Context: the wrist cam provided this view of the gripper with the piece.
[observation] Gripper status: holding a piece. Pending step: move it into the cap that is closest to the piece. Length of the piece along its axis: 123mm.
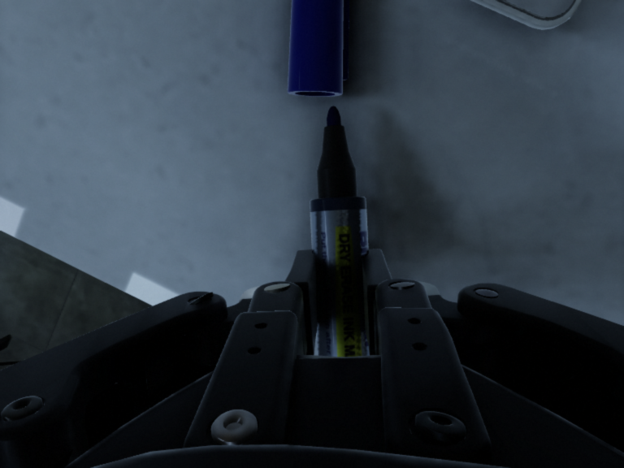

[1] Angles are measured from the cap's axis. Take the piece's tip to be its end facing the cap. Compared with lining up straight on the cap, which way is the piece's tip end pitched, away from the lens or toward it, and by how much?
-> Away from the lens, 10°
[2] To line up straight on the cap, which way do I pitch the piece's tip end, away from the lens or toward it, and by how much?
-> Toward the lens, 10°
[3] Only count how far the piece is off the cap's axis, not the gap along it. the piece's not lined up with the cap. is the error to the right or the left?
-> to the right
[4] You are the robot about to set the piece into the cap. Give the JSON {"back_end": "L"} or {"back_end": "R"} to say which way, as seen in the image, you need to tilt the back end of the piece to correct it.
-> {"back_end": "L"}
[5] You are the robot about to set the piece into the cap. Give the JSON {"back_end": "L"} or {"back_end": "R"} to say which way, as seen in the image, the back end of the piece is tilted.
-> {"back_end": "R"}
